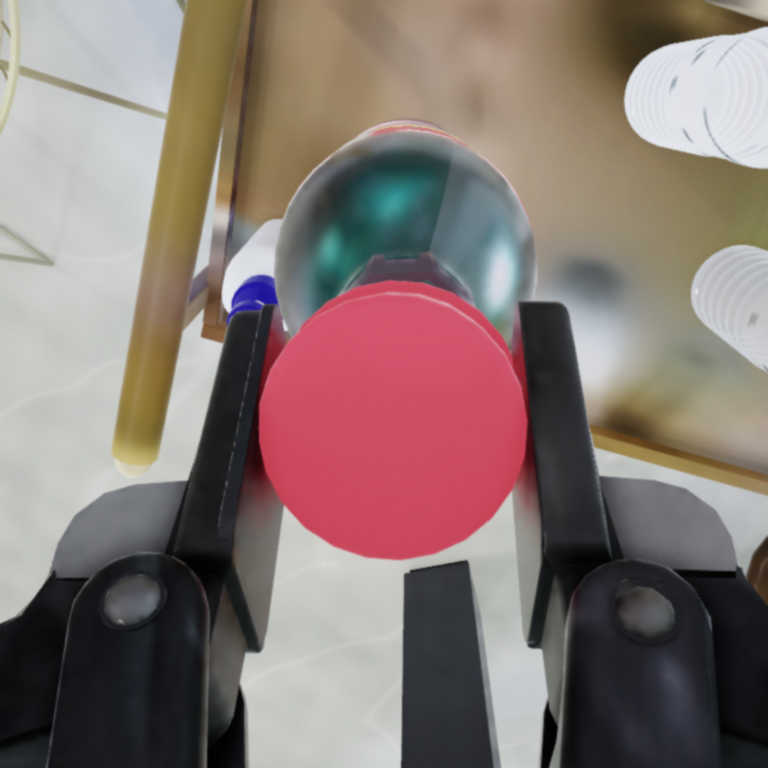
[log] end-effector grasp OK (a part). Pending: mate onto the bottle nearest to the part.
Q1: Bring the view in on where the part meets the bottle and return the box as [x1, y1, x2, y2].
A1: [160, 210, 560, 610]
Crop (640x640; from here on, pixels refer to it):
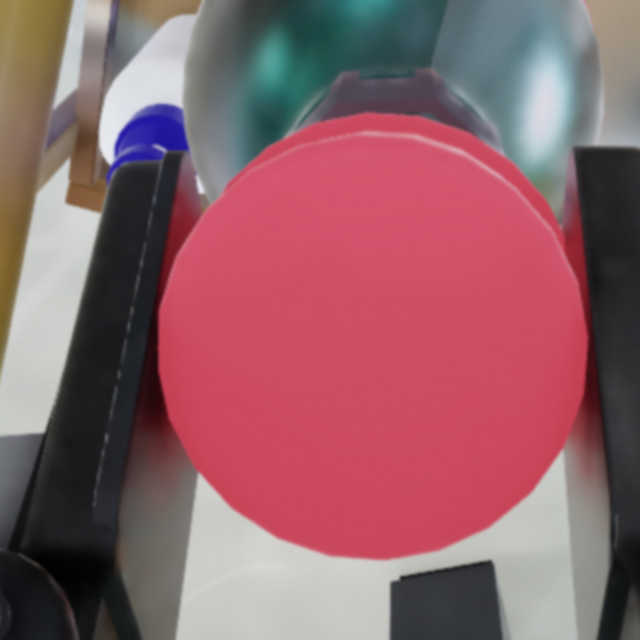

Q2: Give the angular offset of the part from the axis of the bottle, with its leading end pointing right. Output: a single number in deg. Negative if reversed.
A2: 1

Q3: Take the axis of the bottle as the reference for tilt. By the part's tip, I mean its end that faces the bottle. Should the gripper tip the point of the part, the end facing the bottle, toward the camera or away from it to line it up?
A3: Toward the camera

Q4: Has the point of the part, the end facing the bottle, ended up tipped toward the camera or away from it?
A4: Away from it

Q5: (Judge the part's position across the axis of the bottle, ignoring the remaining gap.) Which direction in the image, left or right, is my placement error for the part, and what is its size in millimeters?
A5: Left, 0.7 mm
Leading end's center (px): (380, 310)
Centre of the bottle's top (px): (392, 216)
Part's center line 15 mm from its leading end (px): (373, 340)
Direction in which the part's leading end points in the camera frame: [0.05, -0.12, 0.99]
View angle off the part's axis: 9°
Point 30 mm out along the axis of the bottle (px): (388, 324)
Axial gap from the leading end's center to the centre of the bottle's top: 27.0 mm
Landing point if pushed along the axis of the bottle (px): (385, 215)
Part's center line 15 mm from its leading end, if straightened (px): (376, 384)
